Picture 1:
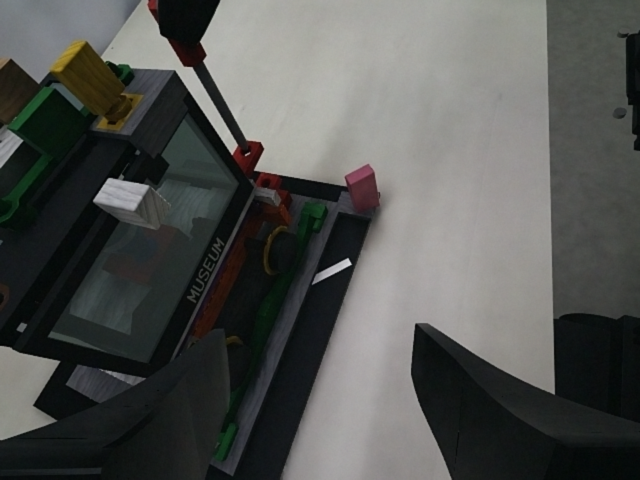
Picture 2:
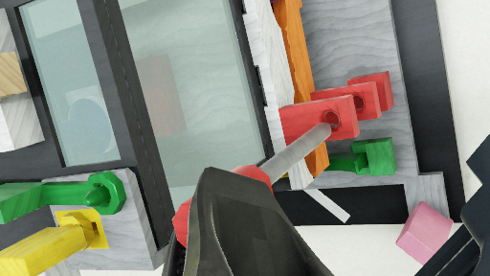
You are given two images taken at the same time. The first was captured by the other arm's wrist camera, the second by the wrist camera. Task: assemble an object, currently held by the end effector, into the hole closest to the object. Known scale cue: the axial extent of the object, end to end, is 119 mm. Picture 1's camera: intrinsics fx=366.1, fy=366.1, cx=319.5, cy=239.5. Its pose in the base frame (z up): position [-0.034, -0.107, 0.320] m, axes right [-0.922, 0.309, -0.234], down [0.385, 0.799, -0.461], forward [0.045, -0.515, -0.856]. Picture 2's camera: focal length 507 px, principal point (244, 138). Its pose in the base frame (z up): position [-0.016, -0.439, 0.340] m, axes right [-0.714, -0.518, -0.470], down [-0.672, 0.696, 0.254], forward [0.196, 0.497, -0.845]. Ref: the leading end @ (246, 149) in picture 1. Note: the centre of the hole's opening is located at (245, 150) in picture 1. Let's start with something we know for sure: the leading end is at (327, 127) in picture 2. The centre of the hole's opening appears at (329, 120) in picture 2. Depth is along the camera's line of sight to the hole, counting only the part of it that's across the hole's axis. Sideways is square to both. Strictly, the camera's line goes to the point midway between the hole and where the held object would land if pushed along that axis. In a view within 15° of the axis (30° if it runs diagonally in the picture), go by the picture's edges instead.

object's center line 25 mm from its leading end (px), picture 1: (233, 126)
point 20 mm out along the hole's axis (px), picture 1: (234, 133)
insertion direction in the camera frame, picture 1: [0.23, 0.46, 0.86]
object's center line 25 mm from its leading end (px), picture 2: (309, 141)
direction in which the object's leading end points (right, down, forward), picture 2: [0.46, -0.27, 0.85]
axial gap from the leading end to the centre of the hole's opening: 2.9 mm
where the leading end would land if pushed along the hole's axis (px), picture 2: (329, 125)
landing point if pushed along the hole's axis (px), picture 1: (247, 151)
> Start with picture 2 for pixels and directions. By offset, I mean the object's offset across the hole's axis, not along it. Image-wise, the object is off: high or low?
Low
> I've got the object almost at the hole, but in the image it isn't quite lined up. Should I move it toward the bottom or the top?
top
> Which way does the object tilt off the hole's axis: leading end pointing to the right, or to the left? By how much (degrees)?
1° left
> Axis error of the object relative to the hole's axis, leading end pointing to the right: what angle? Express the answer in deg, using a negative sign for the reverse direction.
-1
